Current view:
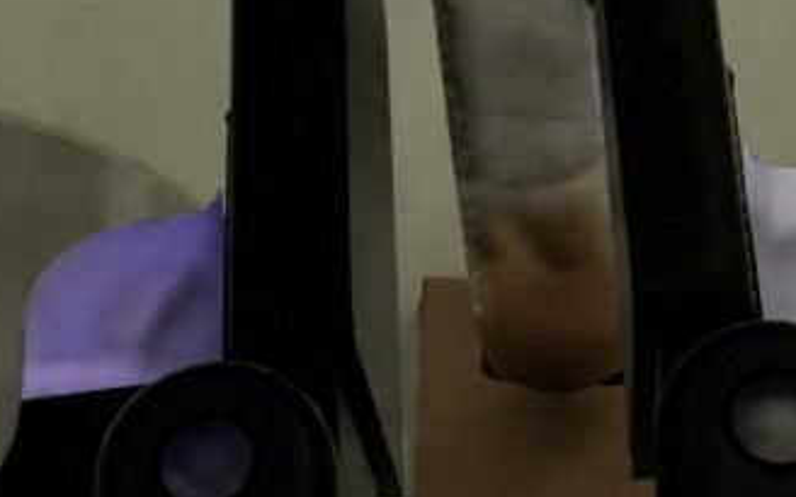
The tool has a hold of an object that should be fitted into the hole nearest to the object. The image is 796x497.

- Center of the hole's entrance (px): (562, 358)
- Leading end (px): (565, 378)
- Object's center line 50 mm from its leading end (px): (540, 194)
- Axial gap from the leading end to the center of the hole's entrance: 3.5 mm
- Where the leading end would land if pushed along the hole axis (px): (563, 395)
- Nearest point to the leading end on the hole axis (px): (564, 341)
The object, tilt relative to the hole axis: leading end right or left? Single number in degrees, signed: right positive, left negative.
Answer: 4
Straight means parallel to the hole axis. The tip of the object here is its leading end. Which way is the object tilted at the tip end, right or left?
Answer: Right
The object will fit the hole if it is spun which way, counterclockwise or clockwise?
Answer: clockwise
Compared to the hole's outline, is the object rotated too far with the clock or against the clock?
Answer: against
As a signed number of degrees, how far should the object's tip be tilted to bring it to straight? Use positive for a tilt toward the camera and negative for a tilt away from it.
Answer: +14°
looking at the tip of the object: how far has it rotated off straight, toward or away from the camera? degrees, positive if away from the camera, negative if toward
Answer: +14°
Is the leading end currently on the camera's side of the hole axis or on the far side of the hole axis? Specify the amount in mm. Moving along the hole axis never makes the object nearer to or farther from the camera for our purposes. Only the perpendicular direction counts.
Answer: Camera's side, 4.5 mm
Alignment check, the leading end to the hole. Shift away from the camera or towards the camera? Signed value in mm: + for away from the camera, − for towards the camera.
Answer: 4.5
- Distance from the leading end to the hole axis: 4.6 mm
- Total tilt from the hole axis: 14 degrees
